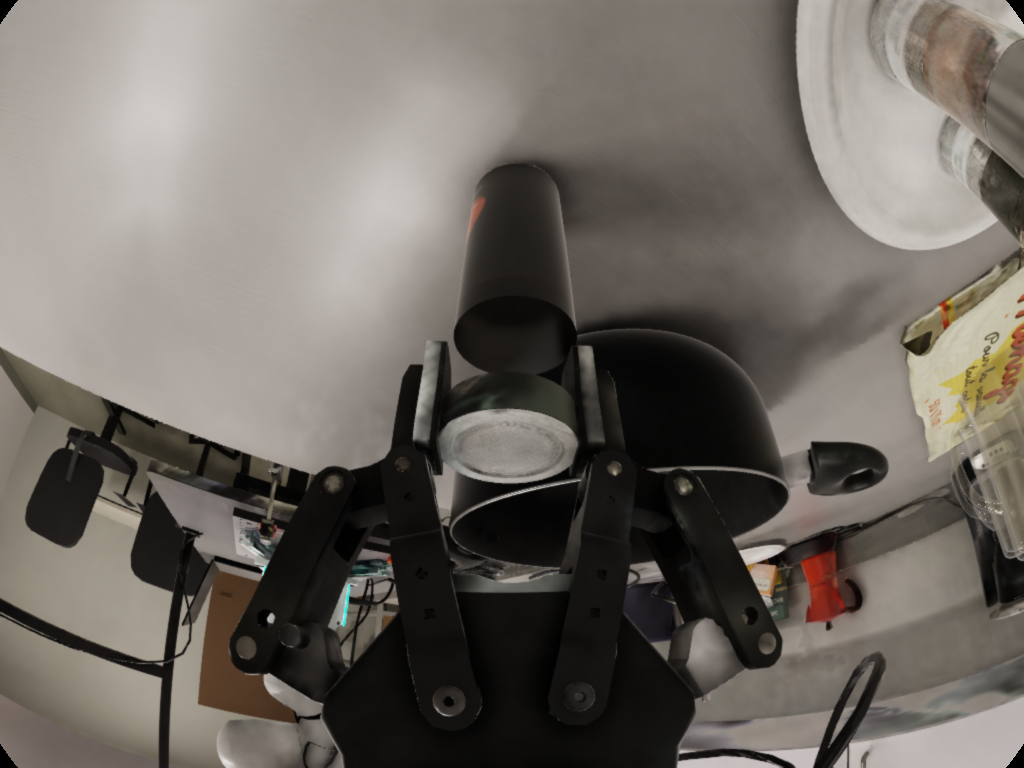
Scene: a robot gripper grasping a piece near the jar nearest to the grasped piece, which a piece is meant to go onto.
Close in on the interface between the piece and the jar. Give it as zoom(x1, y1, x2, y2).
zoom(360, 250, 650, 540)
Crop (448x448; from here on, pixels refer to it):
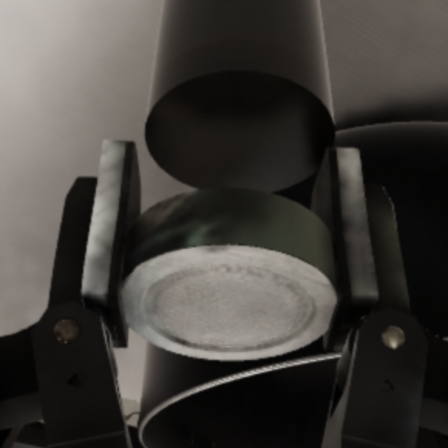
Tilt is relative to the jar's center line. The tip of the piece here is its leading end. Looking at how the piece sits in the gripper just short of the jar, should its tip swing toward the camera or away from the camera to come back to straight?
Its tip should swing 4.1° toward the camera.
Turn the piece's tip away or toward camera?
toward
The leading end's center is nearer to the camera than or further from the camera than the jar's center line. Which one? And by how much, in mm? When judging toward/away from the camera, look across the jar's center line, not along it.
further, 4.1 mm
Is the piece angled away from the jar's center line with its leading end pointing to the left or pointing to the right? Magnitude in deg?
right, 0.2°
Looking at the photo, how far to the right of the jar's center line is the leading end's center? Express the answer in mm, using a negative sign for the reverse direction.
-1.8
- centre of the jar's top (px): [239, 140]
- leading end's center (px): [229, 255]
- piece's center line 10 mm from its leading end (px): [228, 299]
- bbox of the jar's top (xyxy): [144, 71, 334, 195]
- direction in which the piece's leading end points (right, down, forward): [0.01, -0.78, 0.63]
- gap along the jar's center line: 25.8 mm
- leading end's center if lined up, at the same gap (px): [238, 244]
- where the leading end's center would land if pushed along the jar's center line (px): [231, 152]
